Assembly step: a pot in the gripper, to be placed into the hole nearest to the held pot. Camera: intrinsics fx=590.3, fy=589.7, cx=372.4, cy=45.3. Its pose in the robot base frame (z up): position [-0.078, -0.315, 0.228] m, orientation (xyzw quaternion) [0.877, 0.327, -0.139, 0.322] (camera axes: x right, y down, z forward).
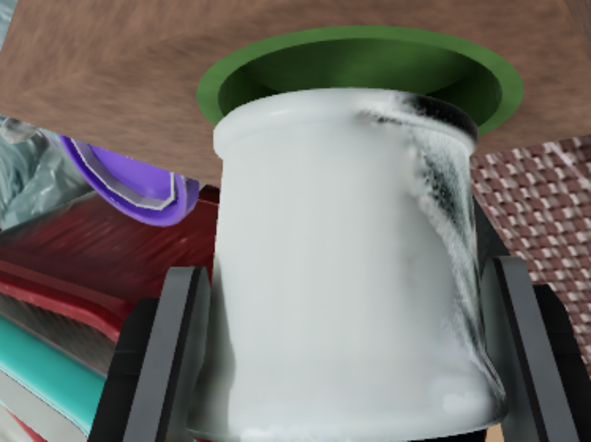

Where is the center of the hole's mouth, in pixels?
(360, 108)
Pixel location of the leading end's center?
(347, 133)
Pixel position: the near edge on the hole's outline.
(362, 37)
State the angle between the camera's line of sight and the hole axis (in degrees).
66 degrees
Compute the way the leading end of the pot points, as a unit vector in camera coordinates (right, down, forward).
[-0.02, -0.90, 0.43]
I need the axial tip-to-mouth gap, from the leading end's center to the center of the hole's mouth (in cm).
0.27 cm
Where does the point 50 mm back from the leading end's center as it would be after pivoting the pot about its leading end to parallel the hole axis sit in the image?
(347, 357)
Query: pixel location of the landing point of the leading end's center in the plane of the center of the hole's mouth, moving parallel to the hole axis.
(347, 123)
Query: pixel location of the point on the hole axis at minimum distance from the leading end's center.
(360, 118)
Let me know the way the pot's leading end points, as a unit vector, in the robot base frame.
[-0.63, 0.23, -0.75]
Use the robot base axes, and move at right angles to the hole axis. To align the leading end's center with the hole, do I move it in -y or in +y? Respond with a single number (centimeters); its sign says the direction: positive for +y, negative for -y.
0.95
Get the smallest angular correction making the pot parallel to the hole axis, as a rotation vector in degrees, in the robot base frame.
[-3, -2, 2]
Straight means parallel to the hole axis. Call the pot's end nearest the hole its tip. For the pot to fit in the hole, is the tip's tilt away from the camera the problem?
No
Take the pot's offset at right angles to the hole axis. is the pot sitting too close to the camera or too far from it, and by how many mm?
too far from the camera, 9.2 mm
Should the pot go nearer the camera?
Yes
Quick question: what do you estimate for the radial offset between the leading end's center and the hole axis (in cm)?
0.98 cm
